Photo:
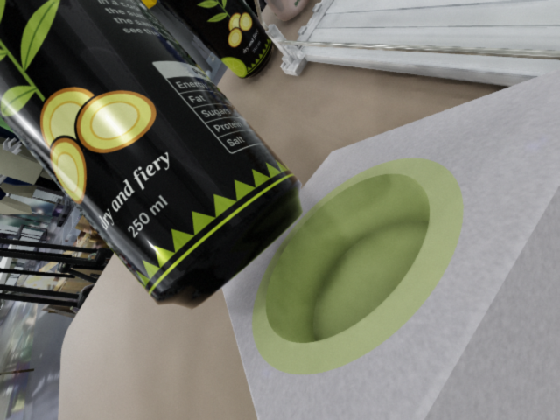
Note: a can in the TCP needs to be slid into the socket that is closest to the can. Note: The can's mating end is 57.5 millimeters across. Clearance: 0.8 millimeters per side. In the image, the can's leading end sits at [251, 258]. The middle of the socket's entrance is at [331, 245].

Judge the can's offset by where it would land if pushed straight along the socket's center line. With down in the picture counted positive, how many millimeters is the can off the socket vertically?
20 mm

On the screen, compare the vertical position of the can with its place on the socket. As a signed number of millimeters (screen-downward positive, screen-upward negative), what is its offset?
+20 mm

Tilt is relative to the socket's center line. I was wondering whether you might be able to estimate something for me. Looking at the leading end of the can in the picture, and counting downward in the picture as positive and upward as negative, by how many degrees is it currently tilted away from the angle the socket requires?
+9°

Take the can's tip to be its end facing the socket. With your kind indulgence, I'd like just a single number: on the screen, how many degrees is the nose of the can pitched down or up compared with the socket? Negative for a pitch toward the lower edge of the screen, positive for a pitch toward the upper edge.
-9°

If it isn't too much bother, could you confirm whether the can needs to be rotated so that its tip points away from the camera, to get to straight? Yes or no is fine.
Yes

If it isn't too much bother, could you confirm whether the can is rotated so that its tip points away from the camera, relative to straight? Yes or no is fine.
No

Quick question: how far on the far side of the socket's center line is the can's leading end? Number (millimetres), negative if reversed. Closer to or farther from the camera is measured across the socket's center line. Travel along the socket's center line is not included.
12

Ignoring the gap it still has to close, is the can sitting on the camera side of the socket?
No

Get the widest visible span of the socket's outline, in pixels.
207 px

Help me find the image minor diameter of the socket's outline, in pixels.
111 px

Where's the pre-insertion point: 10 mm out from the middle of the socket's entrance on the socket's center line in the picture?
[309, 224]

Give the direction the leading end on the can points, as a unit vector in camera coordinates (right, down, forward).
[0.66, 0.75, -0.03]

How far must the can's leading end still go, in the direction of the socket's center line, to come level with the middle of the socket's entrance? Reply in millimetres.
13 mm

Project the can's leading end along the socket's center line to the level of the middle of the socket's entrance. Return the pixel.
[279, 281]
